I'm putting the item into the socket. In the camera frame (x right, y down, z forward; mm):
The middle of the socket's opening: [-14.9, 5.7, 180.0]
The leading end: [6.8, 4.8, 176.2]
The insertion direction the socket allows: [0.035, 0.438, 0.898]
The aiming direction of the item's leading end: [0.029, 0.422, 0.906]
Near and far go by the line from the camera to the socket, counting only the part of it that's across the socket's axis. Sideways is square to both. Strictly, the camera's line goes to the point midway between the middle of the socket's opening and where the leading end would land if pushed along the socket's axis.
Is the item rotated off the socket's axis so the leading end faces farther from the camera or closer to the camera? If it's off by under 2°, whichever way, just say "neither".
neither

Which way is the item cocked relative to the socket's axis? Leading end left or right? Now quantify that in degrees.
left, 0.2°

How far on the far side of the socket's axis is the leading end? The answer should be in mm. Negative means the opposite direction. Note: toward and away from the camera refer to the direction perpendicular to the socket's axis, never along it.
-3.7

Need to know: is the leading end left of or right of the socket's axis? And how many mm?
right, 21.5 mm
